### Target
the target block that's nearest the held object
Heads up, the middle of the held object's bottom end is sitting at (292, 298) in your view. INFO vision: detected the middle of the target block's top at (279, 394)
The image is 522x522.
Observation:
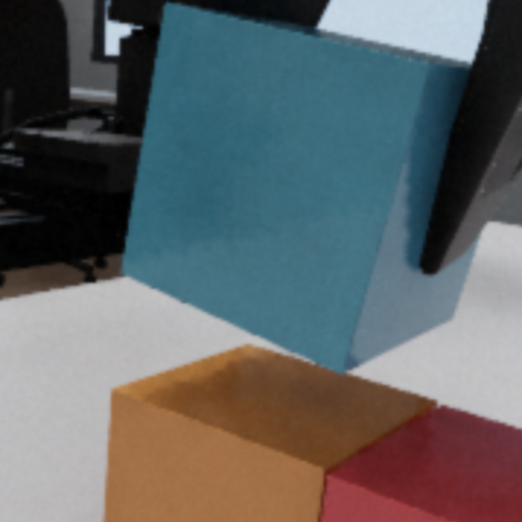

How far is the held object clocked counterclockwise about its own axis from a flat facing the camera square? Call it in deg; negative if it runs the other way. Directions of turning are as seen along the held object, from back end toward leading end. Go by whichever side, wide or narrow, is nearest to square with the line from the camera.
-27
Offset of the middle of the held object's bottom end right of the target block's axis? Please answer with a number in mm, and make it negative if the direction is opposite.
0
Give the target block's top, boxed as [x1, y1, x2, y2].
[108, 342, 441, 470]
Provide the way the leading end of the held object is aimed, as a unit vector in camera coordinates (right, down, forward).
[-0.19, 0.90, 0.39]
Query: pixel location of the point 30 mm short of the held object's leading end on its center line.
(340, 109)
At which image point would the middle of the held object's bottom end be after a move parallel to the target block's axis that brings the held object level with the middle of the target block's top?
(280, 394)
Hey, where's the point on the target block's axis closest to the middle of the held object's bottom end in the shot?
(291, 298)
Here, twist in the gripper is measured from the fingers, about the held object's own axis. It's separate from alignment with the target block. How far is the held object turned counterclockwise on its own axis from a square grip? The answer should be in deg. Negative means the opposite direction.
0
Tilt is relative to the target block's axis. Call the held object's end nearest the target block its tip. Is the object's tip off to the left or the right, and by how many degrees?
The left, 7°
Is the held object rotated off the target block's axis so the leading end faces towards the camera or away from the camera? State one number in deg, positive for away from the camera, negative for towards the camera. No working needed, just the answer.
5
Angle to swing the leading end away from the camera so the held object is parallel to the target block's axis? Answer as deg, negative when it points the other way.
-5
